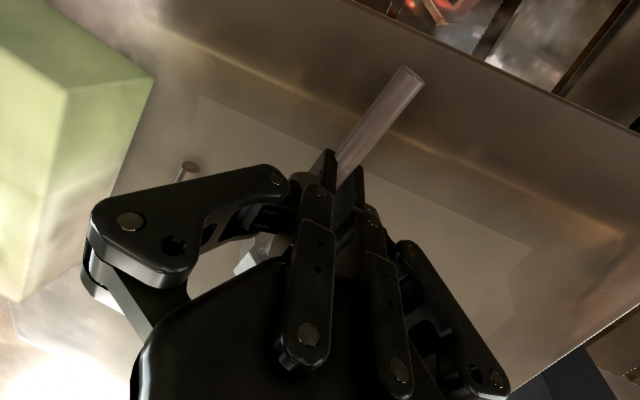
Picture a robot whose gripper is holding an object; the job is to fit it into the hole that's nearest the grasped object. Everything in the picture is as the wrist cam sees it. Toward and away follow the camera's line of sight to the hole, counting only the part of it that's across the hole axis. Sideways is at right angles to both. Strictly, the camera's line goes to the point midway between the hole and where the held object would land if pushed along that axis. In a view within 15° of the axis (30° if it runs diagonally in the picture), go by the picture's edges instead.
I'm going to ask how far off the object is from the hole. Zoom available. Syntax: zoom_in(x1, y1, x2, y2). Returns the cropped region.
zoom_in(210, 220, 310, 320)
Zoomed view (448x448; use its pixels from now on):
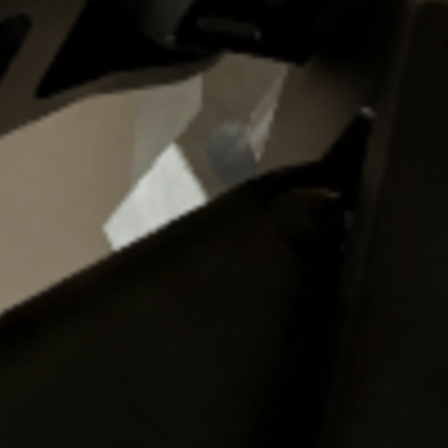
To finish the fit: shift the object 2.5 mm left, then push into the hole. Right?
No. Swing the object's back end 3° right and 2° away from the camera, pivoting on its leading end. Then make that move, and guide it straight in.
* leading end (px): (284, 144)
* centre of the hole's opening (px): (246, 160)
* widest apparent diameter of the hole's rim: 90 px
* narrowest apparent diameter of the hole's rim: 63 px
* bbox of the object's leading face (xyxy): [245, 108, 323, 181]
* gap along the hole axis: 7.0 mm
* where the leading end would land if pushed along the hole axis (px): (259, 173)
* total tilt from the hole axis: 3°
